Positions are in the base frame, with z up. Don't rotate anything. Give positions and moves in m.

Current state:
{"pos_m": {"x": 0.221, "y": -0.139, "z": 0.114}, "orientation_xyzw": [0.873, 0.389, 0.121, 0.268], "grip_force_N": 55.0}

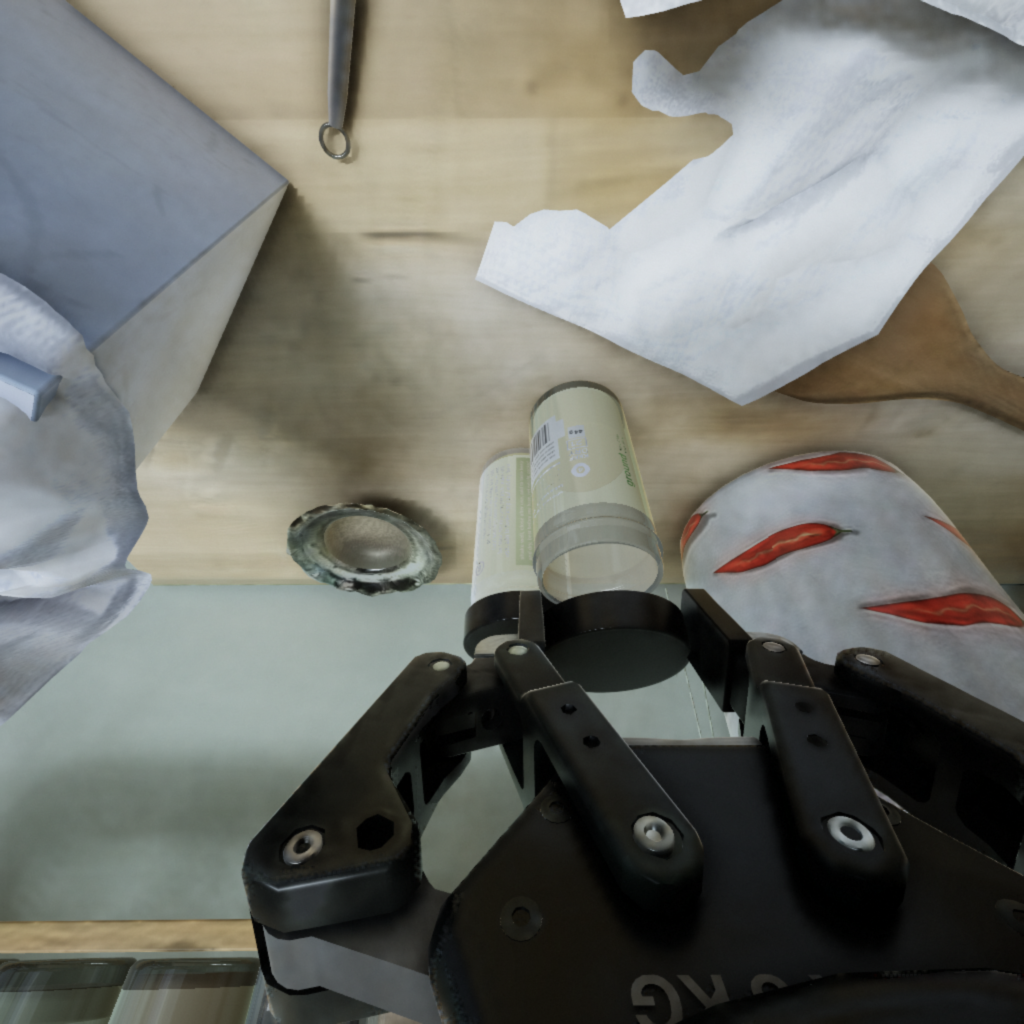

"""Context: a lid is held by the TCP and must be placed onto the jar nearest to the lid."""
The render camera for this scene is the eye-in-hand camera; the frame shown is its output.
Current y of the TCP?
-0.139
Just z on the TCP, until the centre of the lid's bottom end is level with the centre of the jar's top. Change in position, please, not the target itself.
{"x": 0.000, "y": 0.000, "z": -0.018}
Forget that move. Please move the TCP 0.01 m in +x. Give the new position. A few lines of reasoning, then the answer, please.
Now at {"x": 0.221, "y": -0.139, "z": 0.114}
Move by {"x": 0.010, "y": 0.000, "z": 0.000}
x: 0.221 + 0.010 = 0.231
y: -0.139 + 0.000 = -0.139
z: 0.114 + 0.000 = 0.114
Answer: {"x": 0.231, "y": -0.139, "z": 0.114}
